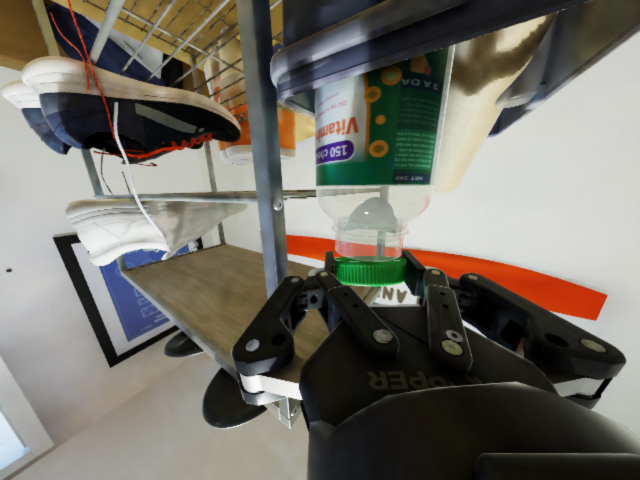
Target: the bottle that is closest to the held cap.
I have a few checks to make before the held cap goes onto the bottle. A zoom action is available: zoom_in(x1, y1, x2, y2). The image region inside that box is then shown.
zoom_in(300, 180, 440, 320)
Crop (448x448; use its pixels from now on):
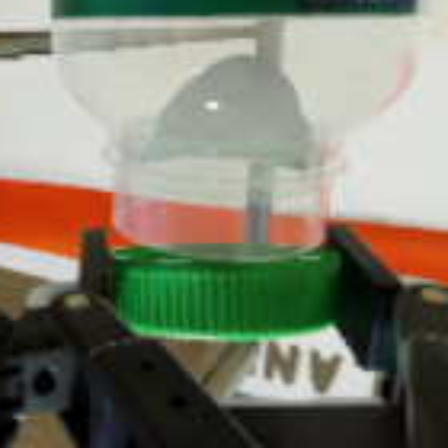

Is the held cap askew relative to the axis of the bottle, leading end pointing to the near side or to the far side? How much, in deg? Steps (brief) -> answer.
Leading end at (213, 250)
10 mm back along its center line: (214, 289)
If it were straight, that would be at (211, 286)
The difference has a component of 4.3 px to the near side
At about 1.57 px/mm, that's 4.3 / 1.57 = 2.7 mm
Its back end leans asin(2.7 / 10) = 16° that way, so its leading end points to the far side
Final answer: Far side, 16 deg

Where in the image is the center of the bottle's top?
(215, 224)

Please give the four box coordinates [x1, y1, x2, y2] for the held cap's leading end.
[98, 243, 339, 262]

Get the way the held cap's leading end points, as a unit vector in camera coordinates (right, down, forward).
[-0.02, -1.00, 0.02]

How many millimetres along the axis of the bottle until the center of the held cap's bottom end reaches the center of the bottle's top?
9.2 mm

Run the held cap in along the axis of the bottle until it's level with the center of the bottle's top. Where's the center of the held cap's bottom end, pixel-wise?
(215, 217)

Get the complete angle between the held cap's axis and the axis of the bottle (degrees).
17 deg

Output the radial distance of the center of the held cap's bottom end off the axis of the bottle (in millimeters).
5.8 mm
